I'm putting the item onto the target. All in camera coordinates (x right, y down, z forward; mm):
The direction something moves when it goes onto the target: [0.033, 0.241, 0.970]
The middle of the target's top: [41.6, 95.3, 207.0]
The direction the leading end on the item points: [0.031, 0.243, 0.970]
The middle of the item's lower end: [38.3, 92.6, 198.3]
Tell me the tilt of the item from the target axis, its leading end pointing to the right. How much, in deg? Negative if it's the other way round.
0

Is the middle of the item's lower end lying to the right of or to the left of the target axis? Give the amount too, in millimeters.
3.0 mm left

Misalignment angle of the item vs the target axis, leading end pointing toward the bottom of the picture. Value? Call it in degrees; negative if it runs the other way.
0

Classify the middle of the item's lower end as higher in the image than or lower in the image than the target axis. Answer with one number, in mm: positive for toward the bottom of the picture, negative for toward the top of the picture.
-0.4
